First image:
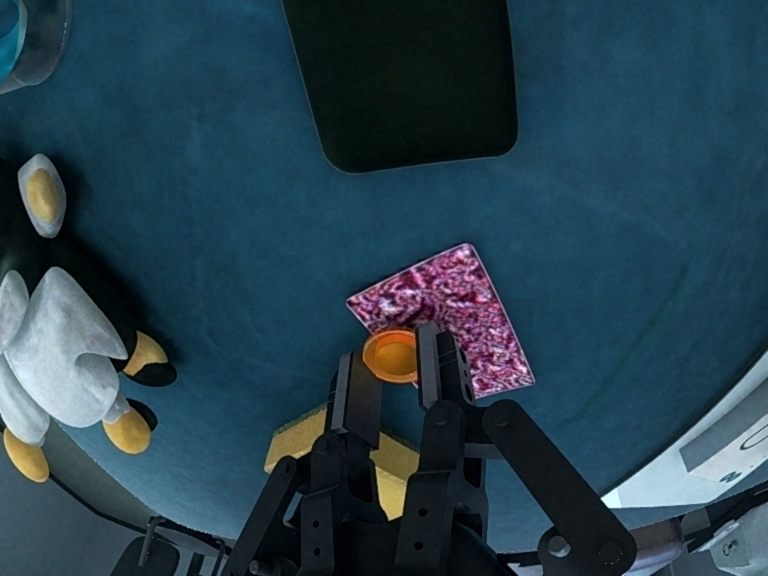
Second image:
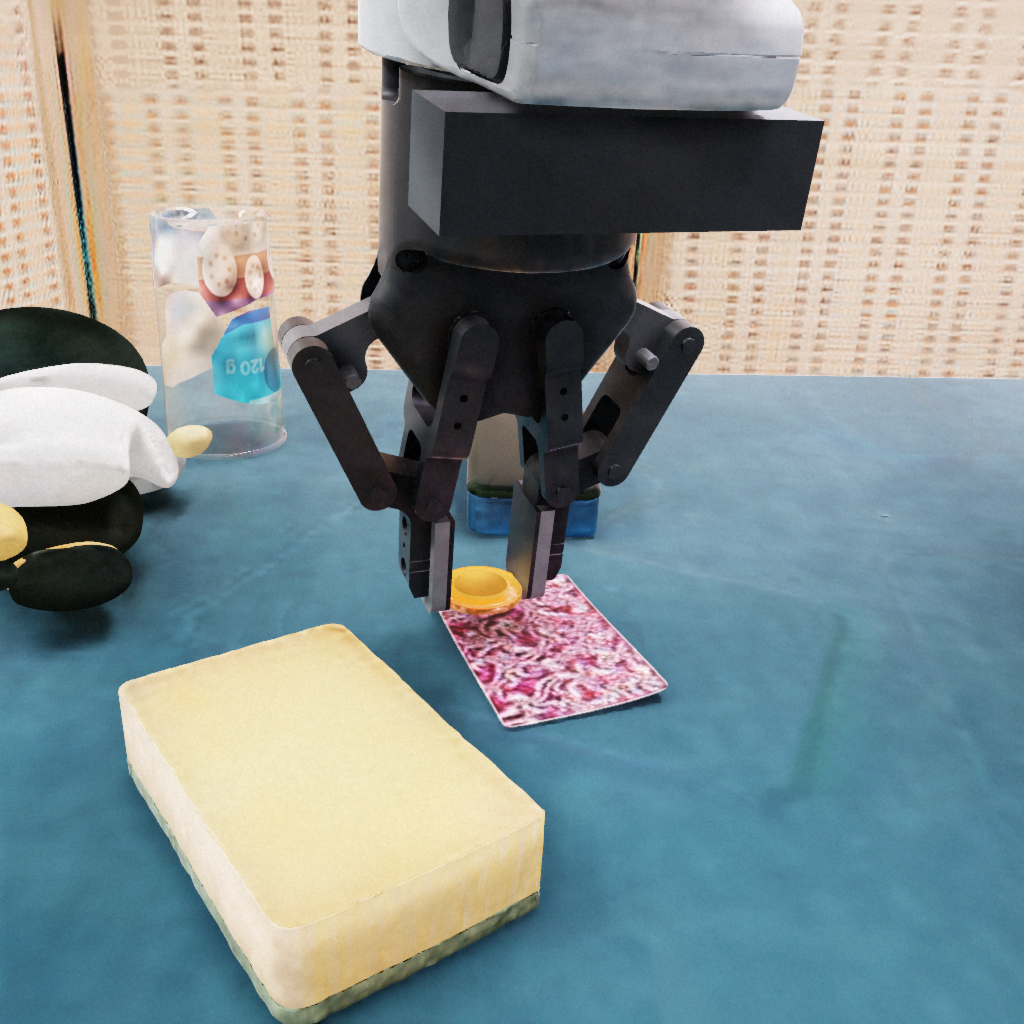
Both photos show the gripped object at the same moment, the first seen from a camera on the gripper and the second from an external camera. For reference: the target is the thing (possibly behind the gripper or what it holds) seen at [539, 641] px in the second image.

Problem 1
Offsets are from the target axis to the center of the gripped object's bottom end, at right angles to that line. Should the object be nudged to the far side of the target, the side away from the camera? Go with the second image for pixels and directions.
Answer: No
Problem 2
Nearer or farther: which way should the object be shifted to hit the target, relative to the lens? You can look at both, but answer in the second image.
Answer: Nearer
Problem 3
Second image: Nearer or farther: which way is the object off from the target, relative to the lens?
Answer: Farther
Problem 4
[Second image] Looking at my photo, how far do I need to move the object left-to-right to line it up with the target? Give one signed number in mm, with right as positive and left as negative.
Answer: +21.3 mm
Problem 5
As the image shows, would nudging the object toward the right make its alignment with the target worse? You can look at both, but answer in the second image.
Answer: No
